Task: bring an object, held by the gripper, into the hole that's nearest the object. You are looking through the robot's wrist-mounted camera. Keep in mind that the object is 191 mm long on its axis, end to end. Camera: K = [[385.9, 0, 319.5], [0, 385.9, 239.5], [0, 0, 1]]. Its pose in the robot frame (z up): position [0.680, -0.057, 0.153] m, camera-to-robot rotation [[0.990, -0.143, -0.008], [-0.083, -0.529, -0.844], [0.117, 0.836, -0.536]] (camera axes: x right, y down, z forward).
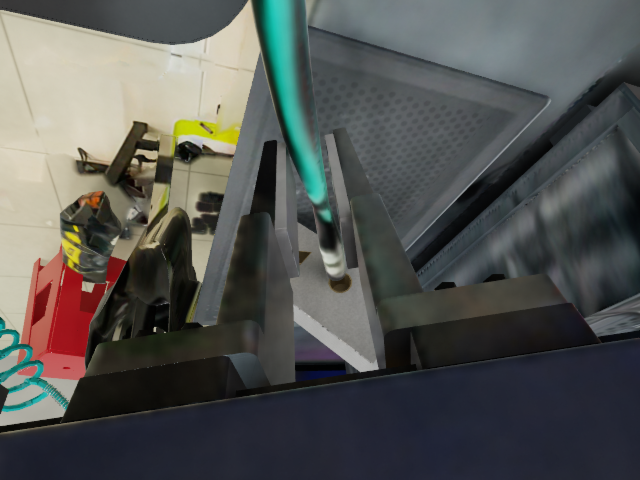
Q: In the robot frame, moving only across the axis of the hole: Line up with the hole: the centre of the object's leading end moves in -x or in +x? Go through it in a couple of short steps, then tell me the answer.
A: Move right ≈ 1.7 mm, along [1.00, 0.00, 0.06]
Move away from the camera ≈ -3.4 mm, along [0.06, 0.00, -1.00]
x: 1.7 × 1.0 + -3.4 × 0.06 = 1.5 mm
Final answer: +x
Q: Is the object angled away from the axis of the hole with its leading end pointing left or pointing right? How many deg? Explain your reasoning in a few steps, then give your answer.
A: Leading end at [336, 272]
50 mm back along its center line: [328, 224]
If it were straight, that would be at [330, 221]
The difference has a component of 2.3 px left
At about 2.23 px/mm, that's 2.3 / 2.23 = 1.0 mm
Its back end leans asin(1.0 / 50) = 1° that way, so its leading end points right
Final answer: right, 1°
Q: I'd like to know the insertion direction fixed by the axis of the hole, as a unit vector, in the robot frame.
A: [0.00, -1.00, 0.00]
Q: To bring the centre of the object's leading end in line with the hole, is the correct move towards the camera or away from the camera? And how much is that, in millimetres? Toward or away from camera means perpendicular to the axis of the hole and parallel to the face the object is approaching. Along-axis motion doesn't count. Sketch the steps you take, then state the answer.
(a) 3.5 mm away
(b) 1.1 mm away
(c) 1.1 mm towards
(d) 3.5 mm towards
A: Leading end at [336, 272], hole at [340, 282]
Gap along the axis ≈ 5.9 mm
Pushed straight in, it lands at [336, 276]
Its miss has a component of 5.5 px away from the camera
Scale that way ≈ 1.58 px/mm
Offset = 5.5 / 1.58 = 3.5 mm
Final answer: d
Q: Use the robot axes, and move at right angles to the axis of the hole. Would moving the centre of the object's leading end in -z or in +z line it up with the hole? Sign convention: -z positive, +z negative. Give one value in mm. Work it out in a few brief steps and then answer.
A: Move right ≈ 1.7 mm, along [1.00, 0.00, 0.06]
Move away from the camera ≈ -3.4 mm, along [0.06, 0.00, -1.00]
z: 1.7 × 0.06 + -3.4 × -1.0 = 3.5 mm
Final answer: -3.5
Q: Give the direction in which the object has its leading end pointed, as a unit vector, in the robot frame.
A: [0.02, -1.00, -0.03]
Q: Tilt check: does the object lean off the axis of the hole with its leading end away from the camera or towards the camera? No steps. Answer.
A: away
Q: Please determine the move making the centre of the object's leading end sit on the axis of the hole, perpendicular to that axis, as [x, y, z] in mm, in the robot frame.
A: [1.5, 0.0, 3.5]
